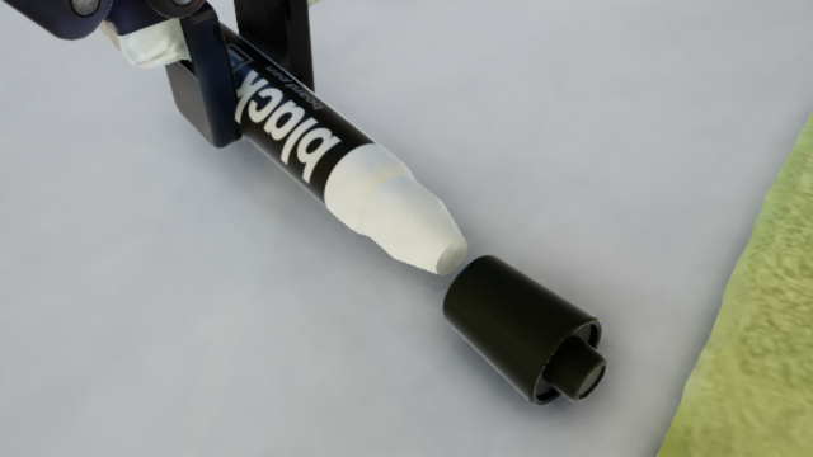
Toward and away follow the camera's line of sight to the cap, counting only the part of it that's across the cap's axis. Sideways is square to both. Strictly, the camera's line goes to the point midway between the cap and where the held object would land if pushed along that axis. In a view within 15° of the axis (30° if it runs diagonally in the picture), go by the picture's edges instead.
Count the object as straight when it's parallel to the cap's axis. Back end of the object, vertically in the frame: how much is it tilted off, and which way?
2°, up
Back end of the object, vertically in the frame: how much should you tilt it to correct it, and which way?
2°, down
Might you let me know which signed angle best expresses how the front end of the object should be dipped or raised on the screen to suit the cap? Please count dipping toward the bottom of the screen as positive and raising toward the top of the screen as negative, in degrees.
-2°
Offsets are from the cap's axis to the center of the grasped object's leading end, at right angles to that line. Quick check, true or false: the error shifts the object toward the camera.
True
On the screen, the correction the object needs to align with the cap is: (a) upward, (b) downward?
(b) downward
